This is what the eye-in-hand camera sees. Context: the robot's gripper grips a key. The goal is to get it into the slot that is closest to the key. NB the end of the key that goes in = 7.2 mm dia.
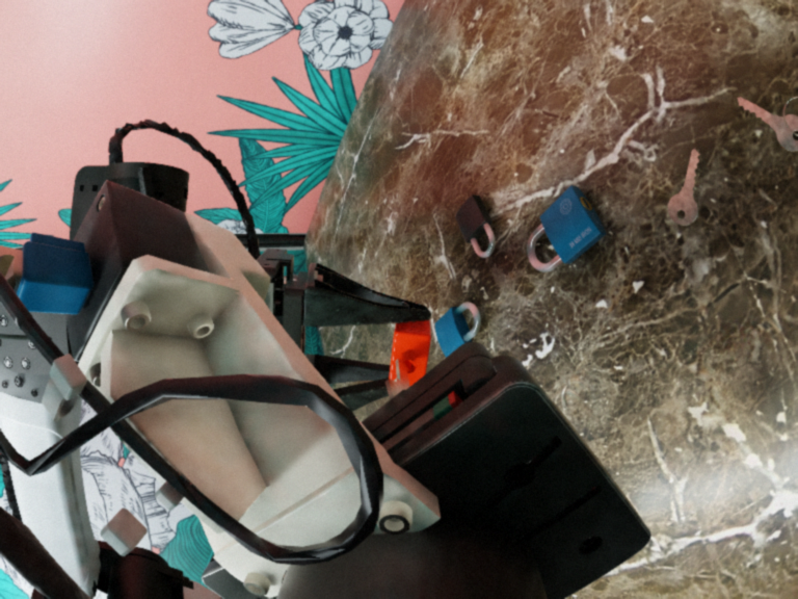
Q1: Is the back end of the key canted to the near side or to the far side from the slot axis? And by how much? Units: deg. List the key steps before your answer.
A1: If it were straight, the key would be seen about 25° from end-on
It's seen about 24° from end-on
Its back end leans 25 - 24 = 1° to the near side, so its leading end points to the far side
So: Near side, 1 degree

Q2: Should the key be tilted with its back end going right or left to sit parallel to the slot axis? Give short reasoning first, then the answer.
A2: Leading end at (400, 361)
30 mm back along its center line: (403, 388)
If it were straight, that would be at (397, 389)
The difference has a component of 6.1 px right
At about 2.16 px/mm, that's 6.1 / 2.16 = 2.8 mm
Its back end leans asin(2.8 / 30) = 5° that way, so its leading end points left
So: Left

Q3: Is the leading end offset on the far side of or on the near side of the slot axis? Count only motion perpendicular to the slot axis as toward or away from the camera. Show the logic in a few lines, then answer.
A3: Leading end at (400, 361), slot at (408, 366)
Gap along the axis ≈ 2.3 mm
Pushed straight in, it lands at (401, 360)
Its miss has a component of 5.7 px to the near side
Scale that way ≈ 1.65 px/mm
Offset = 5.7 / 1.65 = 3.5 mm
So: Near side

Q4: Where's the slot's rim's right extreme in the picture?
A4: (416, 367)

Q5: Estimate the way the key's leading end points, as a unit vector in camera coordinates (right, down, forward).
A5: [-0.04, -0.25, 0.97]

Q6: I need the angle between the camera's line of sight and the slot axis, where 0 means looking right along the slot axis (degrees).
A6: 26 degrees

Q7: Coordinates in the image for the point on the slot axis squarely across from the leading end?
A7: (408, 368)
